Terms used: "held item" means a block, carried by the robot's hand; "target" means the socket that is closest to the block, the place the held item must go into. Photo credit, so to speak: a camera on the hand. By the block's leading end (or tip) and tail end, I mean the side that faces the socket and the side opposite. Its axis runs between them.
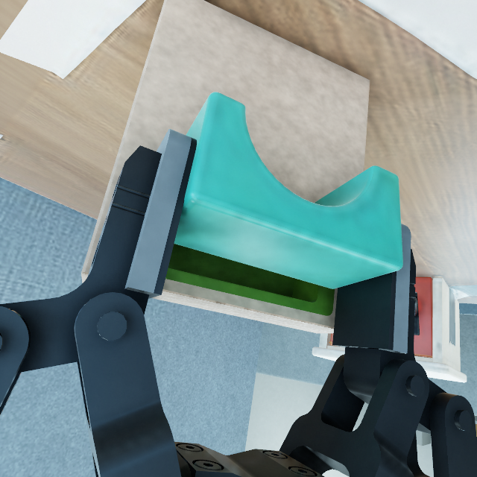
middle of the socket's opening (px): [240, 236]
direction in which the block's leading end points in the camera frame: [-0.44, 0.30, 0.85]
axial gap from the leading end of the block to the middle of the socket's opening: 5.8 mm
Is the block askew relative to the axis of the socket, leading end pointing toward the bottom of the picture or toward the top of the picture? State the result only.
down
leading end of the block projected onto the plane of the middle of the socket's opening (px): [250, 228]
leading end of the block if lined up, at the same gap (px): [247, 231]
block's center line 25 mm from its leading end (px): [305, 190]
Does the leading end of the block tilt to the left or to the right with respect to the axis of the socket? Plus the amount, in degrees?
left, 5°
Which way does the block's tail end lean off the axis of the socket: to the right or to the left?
right
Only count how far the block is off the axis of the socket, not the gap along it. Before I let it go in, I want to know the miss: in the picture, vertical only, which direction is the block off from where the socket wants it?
Up
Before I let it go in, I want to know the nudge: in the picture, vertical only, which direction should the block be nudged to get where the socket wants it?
Down
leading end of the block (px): [257, 223]
